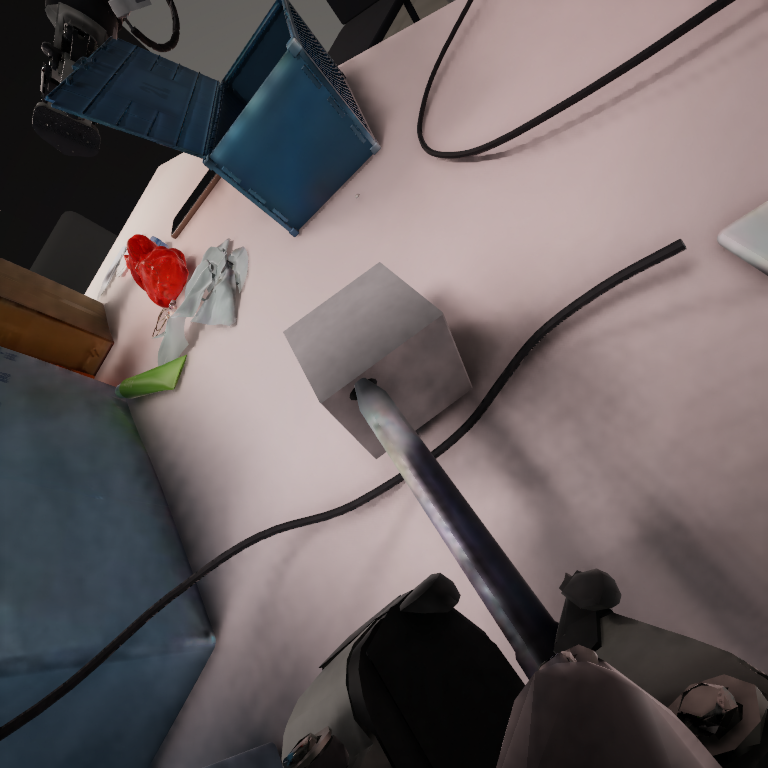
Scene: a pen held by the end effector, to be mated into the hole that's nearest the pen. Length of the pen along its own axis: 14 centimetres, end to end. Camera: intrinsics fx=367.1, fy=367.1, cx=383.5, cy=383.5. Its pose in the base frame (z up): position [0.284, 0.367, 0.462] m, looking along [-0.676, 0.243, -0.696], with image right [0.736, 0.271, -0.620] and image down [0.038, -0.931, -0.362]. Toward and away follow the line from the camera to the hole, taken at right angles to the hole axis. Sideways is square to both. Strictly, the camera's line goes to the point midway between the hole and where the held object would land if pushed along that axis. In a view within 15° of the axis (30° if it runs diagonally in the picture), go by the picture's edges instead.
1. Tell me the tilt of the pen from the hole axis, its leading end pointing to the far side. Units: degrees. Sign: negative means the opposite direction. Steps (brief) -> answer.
If it were straight, the pen would be seen about 44° from end-on
It's seen about 52° from end-on
Its rear end leans 52 - 44 = 8° to the far side, so its leading end points to the near side
Final answer: -8

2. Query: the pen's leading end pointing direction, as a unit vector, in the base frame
[-0.78, 0.61, 0.13]

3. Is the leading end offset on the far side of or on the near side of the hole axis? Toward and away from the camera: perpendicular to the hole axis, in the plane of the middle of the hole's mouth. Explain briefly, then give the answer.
Leading end at (360, 382), hole at (363, 389)
Gap along the axis ≈ 2.5 mm
Pushed straight in, it lands at (357, 378)
Its miss has a component of 12.9 px to the near side
Scale that way ≈ 2.0 px/mm
Offset = 12.9 / 2.0 = 6.4 mm
Final answer: Near side

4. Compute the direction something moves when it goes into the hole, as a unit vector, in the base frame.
[-0.81, 0.58, 0.00]

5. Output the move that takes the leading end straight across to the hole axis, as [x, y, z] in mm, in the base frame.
[-1.6, -2.2, -5.9]
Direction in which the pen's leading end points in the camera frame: [-0.49, -0.65, 0.58]
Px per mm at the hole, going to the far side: 1.9
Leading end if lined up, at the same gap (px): (366, 393)
